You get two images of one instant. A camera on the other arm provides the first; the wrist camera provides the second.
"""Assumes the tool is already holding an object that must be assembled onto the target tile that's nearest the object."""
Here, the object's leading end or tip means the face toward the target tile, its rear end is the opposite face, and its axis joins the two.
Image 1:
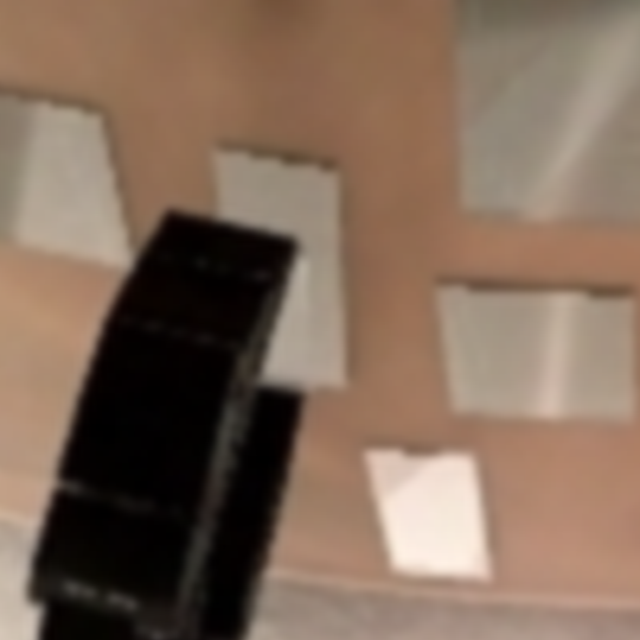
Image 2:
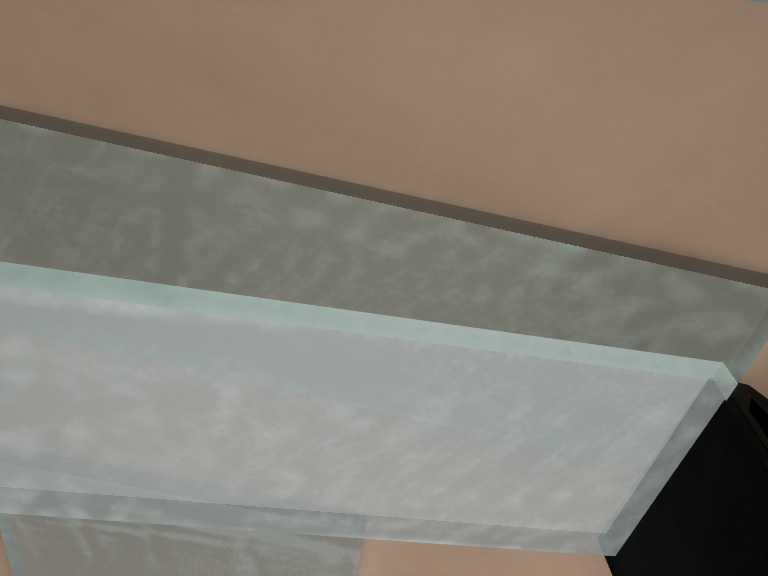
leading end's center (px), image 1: (251, 309)
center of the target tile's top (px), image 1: (283, 279)
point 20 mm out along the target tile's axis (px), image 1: (261, 339)
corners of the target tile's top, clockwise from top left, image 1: (211, 146), (339, 169), (348, 391), (235, 370)
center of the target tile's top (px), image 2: (341, 309)
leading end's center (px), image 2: (300, 416)
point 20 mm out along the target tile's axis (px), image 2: (299, 450)
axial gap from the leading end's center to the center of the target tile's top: 12.4 mm
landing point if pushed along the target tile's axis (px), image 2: (325, 336)
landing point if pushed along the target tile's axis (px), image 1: (265, 273)
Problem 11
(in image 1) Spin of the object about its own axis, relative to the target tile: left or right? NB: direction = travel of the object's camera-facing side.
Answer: right
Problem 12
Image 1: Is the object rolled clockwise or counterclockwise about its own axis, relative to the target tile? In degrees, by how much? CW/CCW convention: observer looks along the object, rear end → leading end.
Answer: 4 degrees clockwise
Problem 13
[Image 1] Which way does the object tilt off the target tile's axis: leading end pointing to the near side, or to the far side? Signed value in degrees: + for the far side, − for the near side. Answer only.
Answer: -12
